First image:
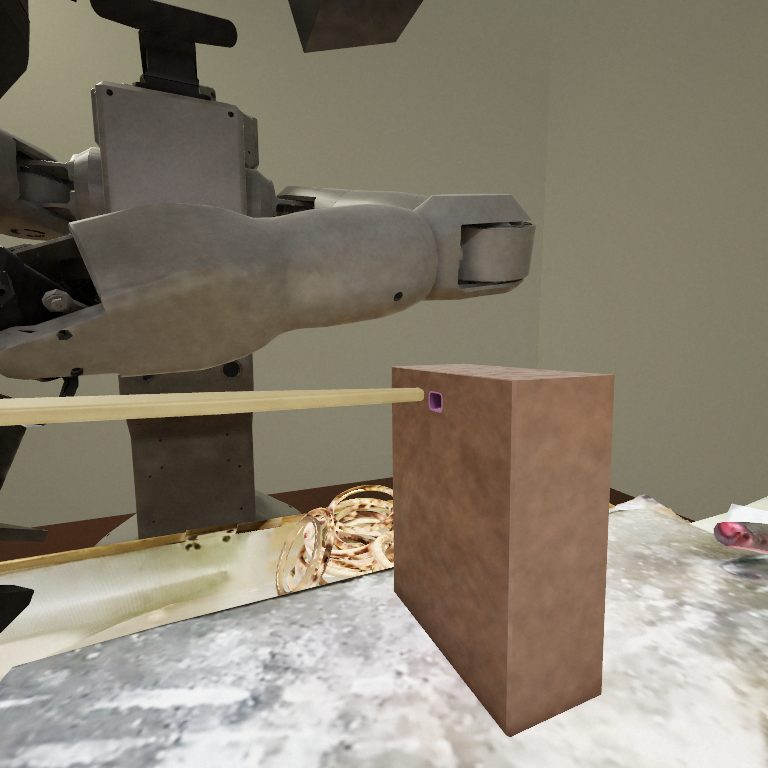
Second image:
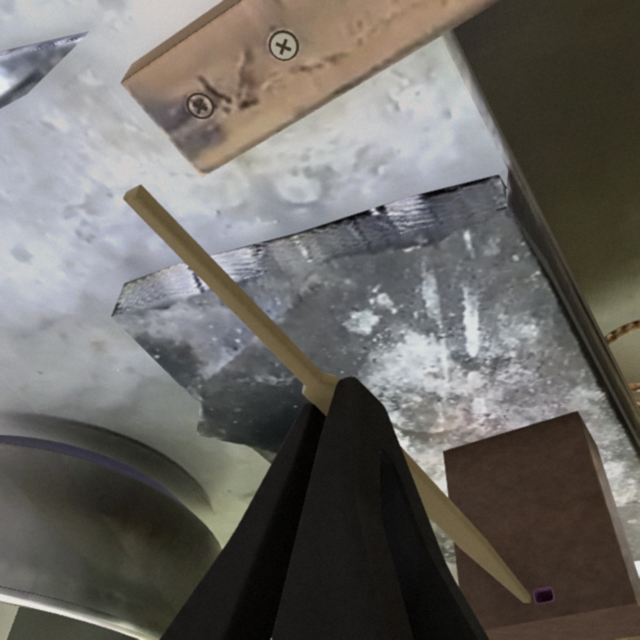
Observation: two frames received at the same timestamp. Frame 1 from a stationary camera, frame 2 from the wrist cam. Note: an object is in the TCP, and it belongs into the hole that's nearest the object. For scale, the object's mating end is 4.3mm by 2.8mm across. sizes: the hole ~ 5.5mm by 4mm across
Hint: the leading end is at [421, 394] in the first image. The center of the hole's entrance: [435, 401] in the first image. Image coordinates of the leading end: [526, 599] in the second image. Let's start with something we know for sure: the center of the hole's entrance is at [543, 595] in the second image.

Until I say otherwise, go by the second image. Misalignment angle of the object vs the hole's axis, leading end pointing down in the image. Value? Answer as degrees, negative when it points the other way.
-1
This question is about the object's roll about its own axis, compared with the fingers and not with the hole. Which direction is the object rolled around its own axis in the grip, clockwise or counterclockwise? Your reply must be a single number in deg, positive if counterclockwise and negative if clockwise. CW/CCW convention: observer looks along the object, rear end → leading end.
-5
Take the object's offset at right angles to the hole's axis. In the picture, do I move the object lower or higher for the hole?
Move it higher in the picture.
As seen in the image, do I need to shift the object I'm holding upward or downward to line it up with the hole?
upward
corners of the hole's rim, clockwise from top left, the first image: [429, 392], [441, 394], [441, 411], [429, 408]
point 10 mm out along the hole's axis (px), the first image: [397, 404]
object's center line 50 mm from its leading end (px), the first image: [172, 404]
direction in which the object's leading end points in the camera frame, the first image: [0.92, -0.03, 0.39]
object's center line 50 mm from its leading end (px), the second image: [462, 532]
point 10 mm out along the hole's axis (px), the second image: [532, 583]
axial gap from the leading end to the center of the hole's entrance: 5.8 mm
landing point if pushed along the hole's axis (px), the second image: [533, 605]
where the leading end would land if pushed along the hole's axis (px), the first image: [443, 392]
